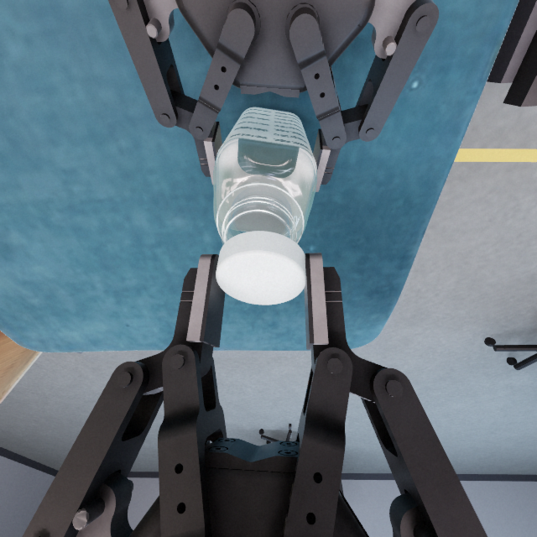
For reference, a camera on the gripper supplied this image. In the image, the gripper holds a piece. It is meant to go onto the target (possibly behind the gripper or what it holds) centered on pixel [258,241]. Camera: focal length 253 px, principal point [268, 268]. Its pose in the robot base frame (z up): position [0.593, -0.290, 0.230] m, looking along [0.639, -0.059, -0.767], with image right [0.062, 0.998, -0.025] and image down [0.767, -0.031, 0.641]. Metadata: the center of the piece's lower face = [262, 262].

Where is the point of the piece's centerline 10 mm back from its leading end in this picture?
[260, 280]

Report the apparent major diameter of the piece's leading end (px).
87 px

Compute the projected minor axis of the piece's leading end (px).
55 px

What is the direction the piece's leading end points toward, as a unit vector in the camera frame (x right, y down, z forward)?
[0.05, -0.79, 0.62]

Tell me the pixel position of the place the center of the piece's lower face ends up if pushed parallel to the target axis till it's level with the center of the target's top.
[263, 252]

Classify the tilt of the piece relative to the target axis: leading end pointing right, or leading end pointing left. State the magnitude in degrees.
right, 0.6 deg

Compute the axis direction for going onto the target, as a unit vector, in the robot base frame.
[0.00, 0.00, -1.00]

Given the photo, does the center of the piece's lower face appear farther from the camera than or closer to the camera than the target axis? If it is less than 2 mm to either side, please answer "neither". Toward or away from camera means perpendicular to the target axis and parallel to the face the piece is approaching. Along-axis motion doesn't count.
farther

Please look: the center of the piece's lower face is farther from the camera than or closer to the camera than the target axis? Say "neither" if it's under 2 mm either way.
farther

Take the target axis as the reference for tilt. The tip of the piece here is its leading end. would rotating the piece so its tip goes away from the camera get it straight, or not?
yes

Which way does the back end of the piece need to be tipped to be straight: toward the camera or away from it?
The back end needs to be tipped toward the camera.

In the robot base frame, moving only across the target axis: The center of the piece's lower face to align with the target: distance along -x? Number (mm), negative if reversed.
6.1

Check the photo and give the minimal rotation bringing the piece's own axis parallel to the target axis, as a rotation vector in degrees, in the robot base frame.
[-2, -12, 0]

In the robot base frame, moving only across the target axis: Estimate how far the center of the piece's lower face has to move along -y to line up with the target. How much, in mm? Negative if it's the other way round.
1.7

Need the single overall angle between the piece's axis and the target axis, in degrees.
12.1 deg
